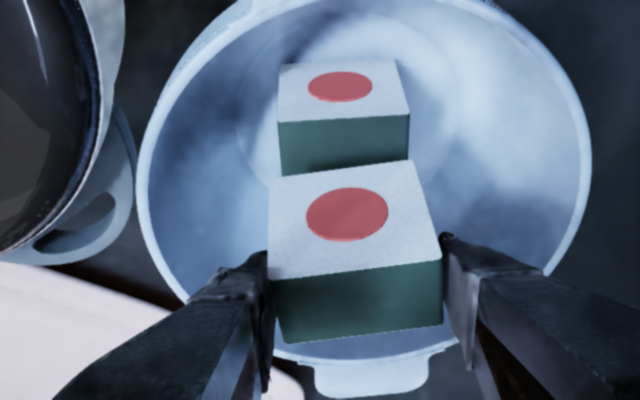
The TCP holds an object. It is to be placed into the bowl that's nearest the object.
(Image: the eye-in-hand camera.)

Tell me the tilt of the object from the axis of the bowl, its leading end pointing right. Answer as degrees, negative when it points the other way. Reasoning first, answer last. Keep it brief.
Leading end at (345, 200)
30 mm back along its center line: (355, 284)
If it were straight, that would be at (357, 280)
The difference has a component of 3.0 px left
At about 4.62 px/mm, that's 3.0 / 4.62 = 0.6 mm
Its rear end leans asin(0.6 / 30) = 1° that way, so its leading end points right
Answer: 1

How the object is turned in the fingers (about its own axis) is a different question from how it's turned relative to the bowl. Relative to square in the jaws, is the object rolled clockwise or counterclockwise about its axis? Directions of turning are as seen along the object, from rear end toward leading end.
counterclockwise

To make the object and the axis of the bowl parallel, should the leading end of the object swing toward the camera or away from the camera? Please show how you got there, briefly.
If it were straight, the object would be seen about 35° from end-on
It's seen about 38° from end-on
Its rear end leans 38 - 35 = 3° away from the camera, so its leading end points toward the camera
Answer: away

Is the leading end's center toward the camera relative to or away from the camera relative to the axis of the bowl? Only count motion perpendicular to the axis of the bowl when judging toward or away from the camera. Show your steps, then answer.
Leading end at (345, 200), bowl at (367, 212)
Gap along the axis ≈ 2.4 mm
Pushed straight in, it lands at (344, 195)
Its miss has a component of 21.3 px toward the camera
Scale that way ≈ 3.12 px/mm
Offset = 21.3 / 3.12 = 6.8 mm
Answer: toward

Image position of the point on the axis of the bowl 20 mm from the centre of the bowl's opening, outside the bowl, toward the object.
(377, 262)

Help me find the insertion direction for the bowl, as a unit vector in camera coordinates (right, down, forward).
[-0.06, -0.57, 0.82]

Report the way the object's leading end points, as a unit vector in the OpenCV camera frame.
[-0.05, -0.61, 0.79]

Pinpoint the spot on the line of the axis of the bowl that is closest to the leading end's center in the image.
(368, 218)

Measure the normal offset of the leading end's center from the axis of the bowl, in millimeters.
8.5 mm
